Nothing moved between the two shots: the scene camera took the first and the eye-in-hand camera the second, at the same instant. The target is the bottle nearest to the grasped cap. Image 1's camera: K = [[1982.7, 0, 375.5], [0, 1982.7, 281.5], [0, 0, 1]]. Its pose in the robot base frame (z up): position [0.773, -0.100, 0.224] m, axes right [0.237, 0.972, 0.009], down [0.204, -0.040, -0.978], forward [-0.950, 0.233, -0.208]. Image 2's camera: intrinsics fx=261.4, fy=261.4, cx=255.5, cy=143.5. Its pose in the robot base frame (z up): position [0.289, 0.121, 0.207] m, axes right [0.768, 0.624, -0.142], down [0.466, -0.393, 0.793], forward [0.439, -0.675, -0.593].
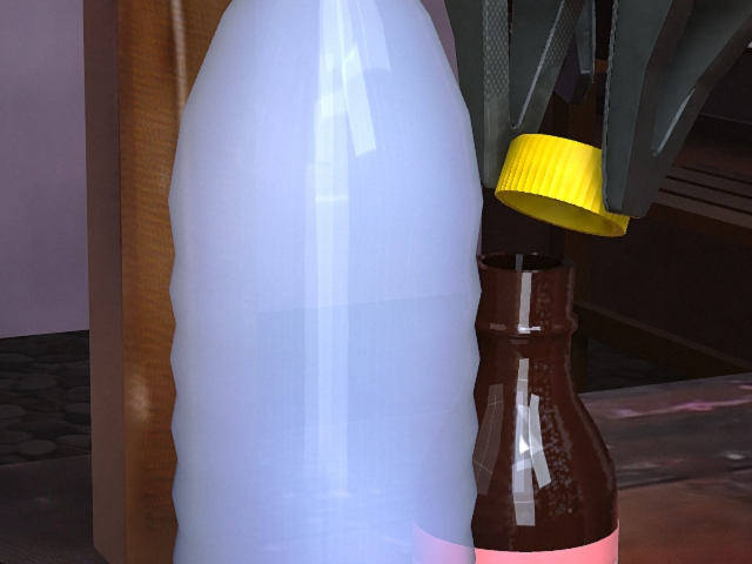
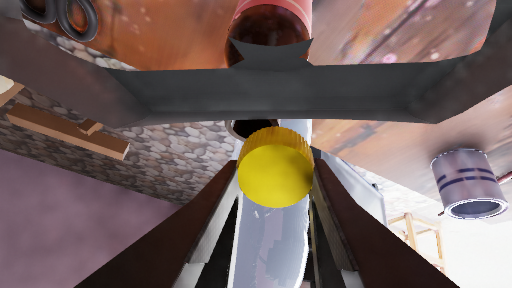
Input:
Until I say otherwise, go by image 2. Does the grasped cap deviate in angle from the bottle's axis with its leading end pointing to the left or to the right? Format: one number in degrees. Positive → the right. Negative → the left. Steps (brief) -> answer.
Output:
Leading end at [275, 159]
10 mm back along its center line: [275, 172]
If it were straight, that would be at [273, 179]
The difference has a component of 0.2 px to the right
At about 2.51 px/mm, that's 0.2 / 2.51 = 0.1 mm
Its back end leans asin(0.1 / 10) = 1° that way, so its leading end points to the left
Answer: -1
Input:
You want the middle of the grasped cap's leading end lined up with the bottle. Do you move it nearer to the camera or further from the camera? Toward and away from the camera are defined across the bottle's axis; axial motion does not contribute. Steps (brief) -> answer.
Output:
Image 2: leading end at [275, 159], bottle at [251, 127]
Image 1: leading end at [559, 213], bottle at [521, 262]
Let g be the gap along the axis, d the offset away from image 2's camera, and s the offset to the right in image 2
s ≈ 12.6 mm
In image 2 it looks 11.6 mm out along the axis: 0.77 g + 0.64 d - 0.04 s = 11.6
In image 1 it looks 11.3 mm out along the axis: 0.98 g - 0.16 d - 0.12 s = 11.3
Solving: g = 13.5 mm, d = 2.7 mm
Answer: Nearer
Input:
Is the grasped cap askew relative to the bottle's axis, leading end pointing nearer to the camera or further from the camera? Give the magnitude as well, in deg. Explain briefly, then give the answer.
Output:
If it were straight, the grasped cap would be seen about 56° from end-on
It's seen about 31° from end-on
Its back end leans 56 - 31 = 25° nearer to the camera, so its leading end points further from the camera
Answer: 25° further
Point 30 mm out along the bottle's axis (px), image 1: [524, 135]
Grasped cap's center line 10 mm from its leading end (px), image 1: [572, 172]
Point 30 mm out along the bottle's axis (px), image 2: [240, 186]
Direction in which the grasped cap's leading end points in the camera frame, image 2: [0.09, -0.46, 0.89]
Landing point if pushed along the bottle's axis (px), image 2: [278, 135]
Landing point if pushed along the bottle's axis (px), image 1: [558, 271]
